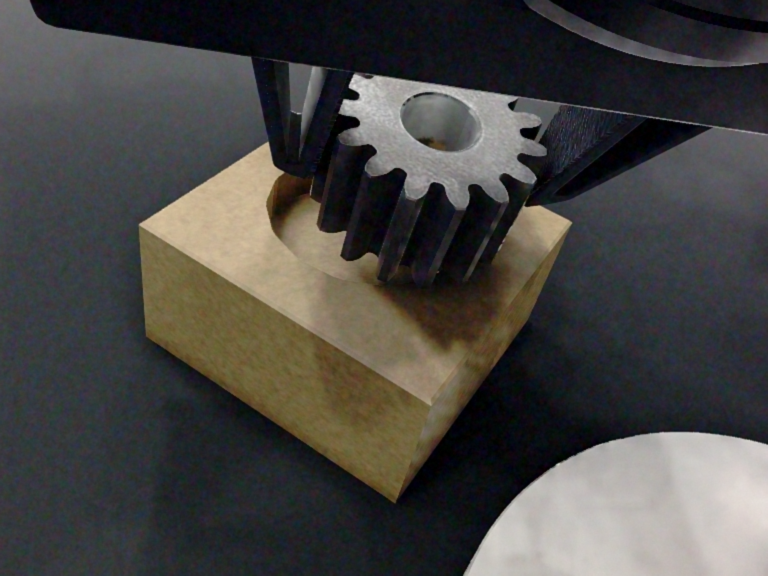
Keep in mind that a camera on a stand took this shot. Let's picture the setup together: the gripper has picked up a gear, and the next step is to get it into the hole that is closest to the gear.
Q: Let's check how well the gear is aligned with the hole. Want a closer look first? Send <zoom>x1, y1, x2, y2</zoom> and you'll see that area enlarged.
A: <zoom>240, 40, 710, 510</zoom>
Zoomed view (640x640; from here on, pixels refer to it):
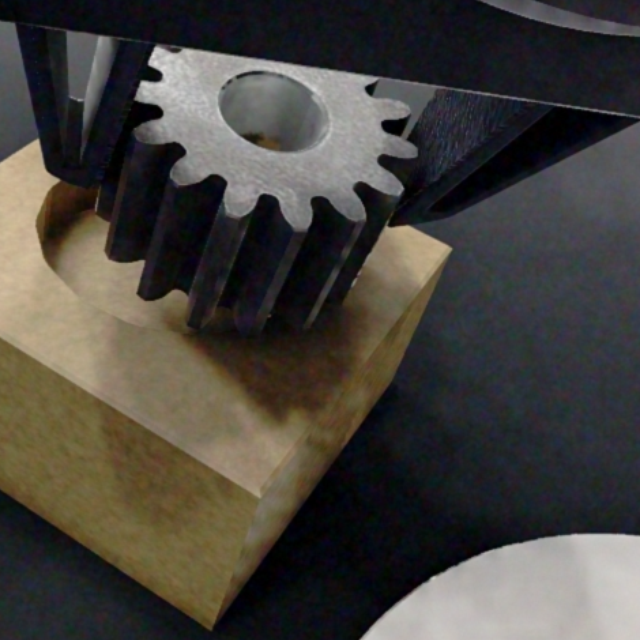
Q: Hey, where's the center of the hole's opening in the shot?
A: (174, 236)
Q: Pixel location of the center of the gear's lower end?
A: (230, 227)
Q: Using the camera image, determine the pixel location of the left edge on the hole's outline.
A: (39, 204)
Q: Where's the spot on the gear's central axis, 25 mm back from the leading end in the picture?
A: (273, 110)
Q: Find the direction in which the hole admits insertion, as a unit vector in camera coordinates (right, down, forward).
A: [-0.17, 0.70, 0.70]
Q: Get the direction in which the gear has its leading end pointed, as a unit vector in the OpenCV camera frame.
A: [-0.21, 0.55, 0.81]
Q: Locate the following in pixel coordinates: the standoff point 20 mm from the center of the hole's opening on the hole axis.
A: (195, 133)
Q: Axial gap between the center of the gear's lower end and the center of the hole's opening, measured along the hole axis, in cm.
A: 0.6 cm
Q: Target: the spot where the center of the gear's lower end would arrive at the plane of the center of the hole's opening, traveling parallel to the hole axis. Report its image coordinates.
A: (222, 257)
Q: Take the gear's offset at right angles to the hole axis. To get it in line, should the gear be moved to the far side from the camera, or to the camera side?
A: To the far side from the camera, 2 mm.
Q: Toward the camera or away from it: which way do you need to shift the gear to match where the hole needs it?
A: Away
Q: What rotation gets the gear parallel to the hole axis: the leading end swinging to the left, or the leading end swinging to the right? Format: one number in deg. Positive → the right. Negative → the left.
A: 4
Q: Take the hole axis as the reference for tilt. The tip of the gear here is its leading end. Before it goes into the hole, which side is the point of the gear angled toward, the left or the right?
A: It's angled toward the left.
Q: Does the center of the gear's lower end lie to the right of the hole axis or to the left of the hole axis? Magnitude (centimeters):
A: Right, 0.8 cm
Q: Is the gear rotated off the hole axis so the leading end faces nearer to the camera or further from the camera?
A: Further
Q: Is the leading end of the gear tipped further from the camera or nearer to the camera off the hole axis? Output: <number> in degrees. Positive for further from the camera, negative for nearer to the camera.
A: 10
